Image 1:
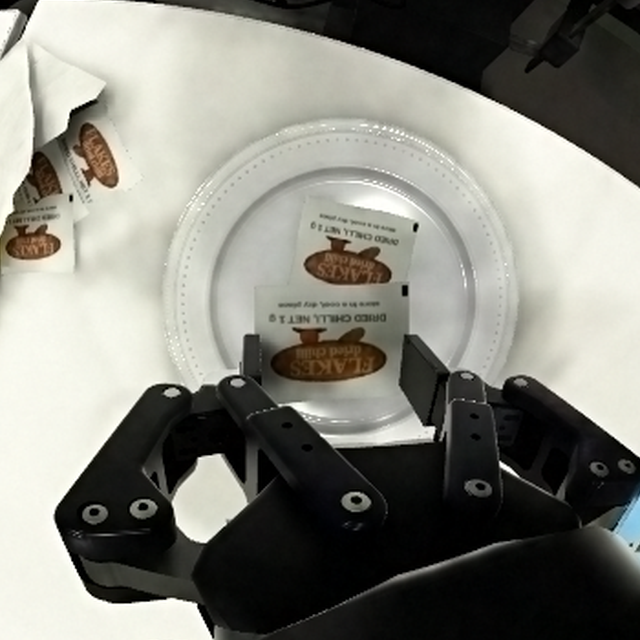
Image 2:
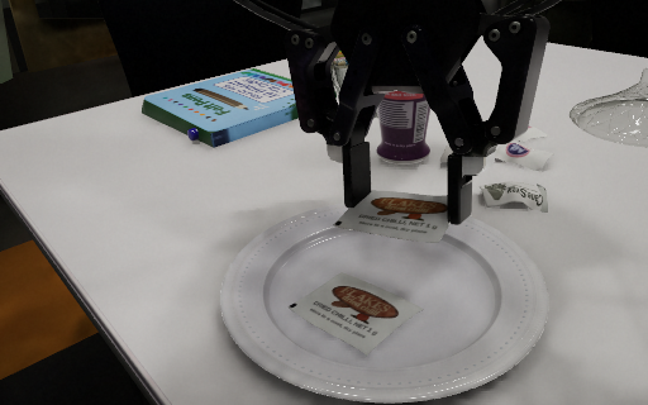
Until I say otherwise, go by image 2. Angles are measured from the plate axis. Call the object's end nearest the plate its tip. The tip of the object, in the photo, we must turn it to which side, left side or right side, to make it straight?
left

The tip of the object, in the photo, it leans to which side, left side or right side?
right

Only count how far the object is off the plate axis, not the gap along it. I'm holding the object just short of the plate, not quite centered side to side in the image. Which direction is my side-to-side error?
Rightward.

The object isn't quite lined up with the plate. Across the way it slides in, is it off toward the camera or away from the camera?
away
